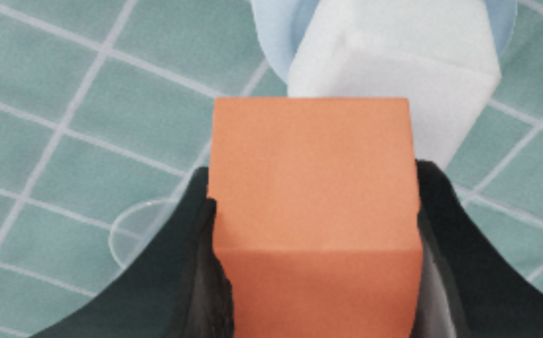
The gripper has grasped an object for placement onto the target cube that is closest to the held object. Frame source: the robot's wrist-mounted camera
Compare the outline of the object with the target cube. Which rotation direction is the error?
Counterclockwise
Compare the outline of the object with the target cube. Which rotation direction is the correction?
Clockwise
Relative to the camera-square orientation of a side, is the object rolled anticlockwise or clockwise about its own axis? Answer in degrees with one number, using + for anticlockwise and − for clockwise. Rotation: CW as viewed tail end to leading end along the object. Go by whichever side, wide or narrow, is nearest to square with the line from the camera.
-1
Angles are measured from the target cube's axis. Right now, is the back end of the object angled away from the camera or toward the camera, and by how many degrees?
Away from the camera, 2 degrees
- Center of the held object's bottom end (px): [310, 161]
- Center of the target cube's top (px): [393, 120]
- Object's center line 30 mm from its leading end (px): [312, 290]
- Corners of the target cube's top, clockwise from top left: [346, 37], [504, 80], [433, 192], [288, 158]
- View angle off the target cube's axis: 44°
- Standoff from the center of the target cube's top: 11 mm
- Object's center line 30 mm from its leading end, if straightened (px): [314, 286]
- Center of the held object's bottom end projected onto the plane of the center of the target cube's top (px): [309, 122]
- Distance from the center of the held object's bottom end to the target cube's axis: 17 mm
